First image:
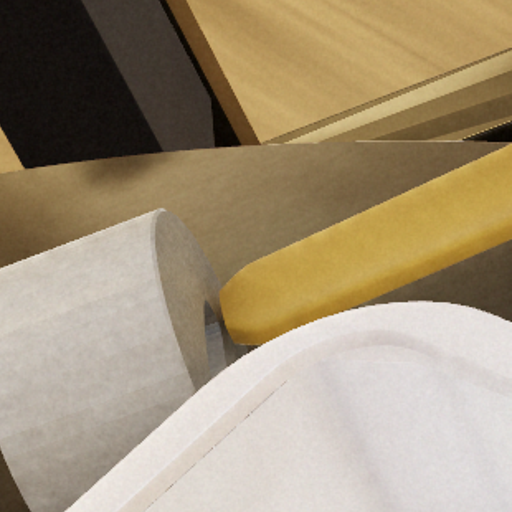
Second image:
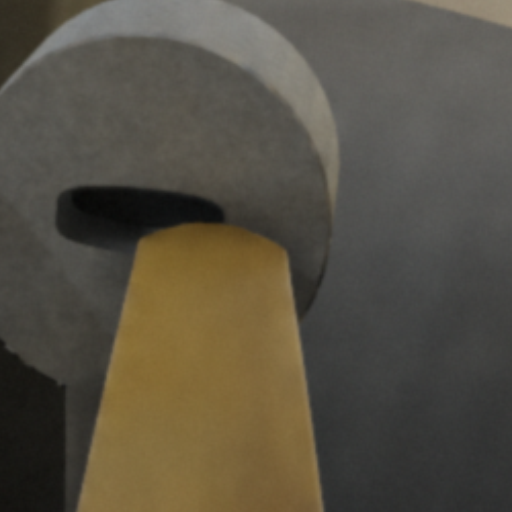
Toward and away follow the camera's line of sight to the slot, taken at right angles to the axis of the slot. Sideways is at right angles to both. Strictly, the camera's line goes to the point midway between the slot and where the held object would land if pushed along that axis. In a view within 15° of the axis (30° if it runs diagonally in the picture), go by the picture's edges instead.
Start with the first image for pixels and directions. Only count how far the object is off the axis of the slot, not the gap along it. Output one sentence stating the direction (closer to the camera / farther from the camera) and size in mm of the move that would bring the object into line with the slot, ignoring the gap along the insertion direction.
Move it 9 mm closer to the camera.
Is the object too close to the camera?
No.
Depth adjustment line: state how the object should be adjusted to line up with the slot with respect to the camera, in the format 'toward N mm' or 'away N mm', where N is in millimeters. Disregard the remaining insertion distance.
toward 9 mm
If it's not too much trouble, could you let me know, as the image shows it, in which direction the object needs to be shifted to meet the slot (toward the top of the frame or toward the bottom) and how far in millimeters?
Toward the bottom of the frame, 5 mm
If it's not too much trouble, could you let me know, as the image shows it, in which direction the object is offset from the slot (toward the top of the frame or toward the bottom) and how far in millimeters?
Toward the top of the frame, 5 mm
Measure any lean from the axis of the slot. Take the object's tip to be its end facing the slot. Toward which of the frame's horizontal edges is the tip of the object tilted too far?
Toward the bottom edge
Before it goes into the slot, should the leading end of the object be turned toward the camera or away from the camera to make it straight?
away
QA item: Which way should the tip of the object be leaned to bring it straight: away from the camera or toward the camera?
The tip should be leaned 3.5° away from the camera.
